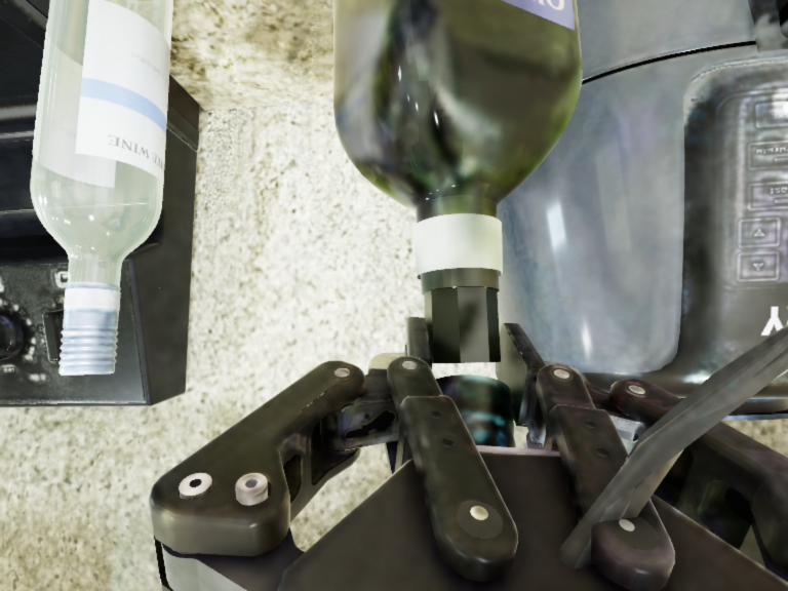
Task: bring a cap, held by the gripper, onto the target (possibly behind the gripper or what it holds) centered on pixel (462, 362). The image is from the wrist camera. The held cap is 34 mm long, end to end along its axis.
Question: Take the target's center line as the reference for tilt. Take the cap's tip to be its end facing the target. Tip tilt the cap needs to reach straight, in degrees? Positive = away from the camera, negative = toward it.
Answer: -27°
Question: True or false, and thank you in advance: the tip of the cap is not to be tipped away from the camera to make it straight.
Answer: True
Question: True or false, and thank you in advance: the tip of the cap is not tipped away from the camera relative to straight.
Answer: False
